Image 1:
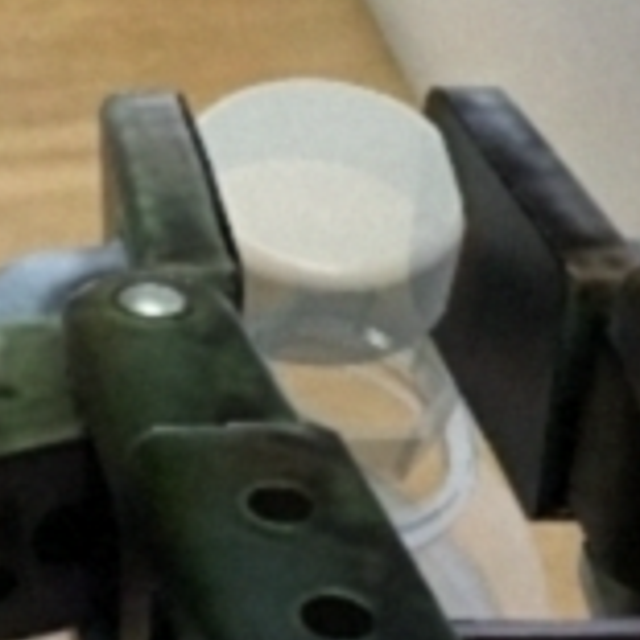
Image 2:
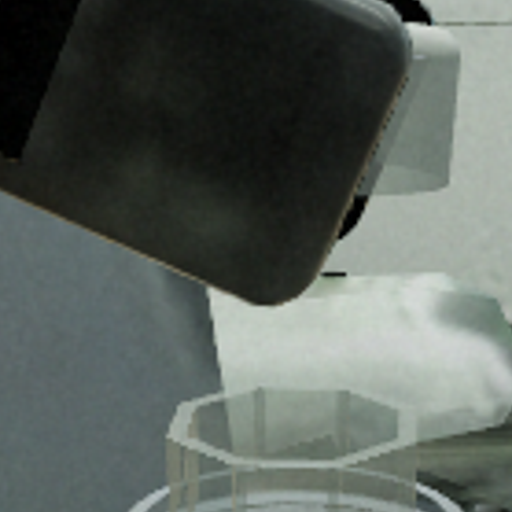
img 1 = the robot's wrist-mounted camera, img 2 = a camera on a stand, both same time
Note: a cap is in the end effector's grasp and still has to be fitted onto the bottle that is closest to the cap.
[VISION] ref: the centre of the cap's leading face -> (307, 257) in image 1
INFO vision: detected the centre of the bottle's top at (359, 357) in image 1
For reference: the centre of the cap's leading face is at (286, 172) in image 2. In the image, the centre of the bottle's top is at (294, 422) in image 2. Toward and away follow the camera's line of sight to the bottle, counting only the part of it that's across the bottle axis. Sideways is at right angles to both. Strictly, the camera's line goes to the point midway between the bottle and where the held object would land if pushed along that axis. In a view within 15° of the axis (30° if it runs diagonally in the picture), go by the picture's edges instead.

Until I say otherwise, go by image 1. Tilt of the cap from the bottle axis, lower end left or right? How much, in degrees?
right, 6°
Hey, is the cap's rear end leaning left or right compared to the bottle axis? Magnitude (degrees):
left, 6°
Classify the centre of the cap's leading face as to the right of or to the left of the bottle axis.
left
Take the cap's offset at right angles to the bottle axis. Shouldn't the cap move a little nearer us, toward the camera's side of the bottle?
No
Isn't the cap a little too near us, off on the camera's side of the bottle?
Yes
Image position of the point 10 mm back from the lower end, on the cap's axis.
(320, 179)
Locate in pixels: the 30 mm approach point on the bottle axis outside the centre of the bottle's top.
(441, 151)
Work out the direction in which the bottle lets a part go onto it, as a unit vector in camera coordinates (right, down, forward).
[-0.05, 0.69, 0.72]
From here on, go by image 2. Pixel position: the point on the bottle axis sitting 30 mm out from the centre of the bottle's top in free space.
(293, 17)
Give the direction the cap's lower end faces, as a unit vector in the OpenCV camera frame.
[-0.05, 0.95, 0.32]
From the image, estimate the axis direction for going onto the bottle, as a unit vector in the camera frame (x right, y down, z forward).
[0.03, 0.92, 0.39]
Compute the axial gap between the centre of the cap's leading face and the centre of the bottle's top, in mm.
17.3 mm
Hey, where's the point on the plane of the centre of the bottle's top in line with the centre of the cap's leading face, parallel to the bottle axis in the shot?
(286, 383)
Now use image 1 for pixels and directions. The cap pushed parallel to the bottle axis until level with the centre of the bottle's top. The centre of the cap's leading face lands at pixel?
(269, 370)
